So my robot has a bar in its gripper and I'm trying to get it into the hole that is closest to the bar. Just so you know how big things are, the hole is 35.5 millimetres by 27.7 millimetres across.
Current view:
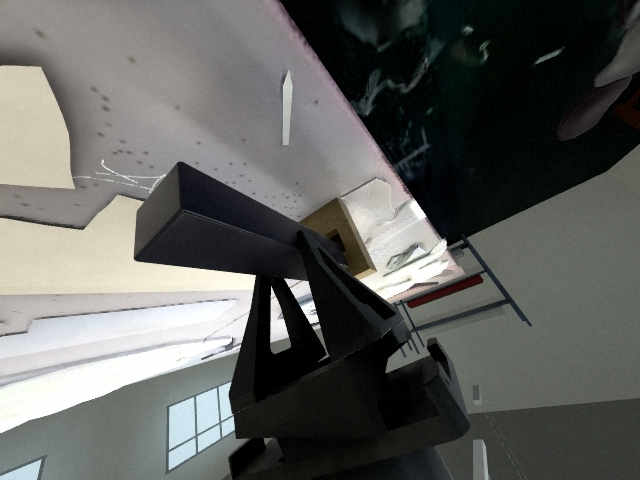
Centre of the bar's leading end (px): [329, 263]
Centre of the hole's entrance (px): [327, 246]
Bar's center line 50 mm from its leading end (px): [300, 254]
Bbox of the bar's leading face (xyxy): [311, 242, 349, 283]
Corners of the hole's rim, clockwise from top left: [310, 243], [336, 227], [346, 250], [317, 265]
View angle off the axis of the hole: 31 degrees
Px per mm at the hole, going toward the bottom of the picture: 0.9
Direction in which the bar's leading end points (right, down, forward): [0.50, 0.24, 0.83]
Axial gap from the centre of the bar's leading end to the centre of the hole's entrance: 6.2 mm
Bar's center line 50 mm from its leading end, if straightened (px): [300, 254]
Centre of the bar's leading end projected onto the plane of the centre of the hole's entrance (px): [332, 263]
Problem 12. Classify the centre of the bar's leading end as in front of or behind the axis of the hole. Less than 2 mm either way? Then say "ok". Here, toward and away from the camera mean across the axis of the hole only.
In front
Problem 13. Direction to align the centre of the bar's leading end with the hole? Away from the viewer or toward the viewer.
Away
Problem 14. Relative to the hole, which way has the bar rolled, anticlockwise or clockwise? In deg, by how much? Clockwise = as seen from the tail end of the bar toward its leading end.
Anticlockwise, 4 degrees
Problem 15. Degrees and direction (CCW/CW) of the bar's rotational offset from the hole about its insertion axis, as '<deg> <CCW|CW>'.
4 CCW
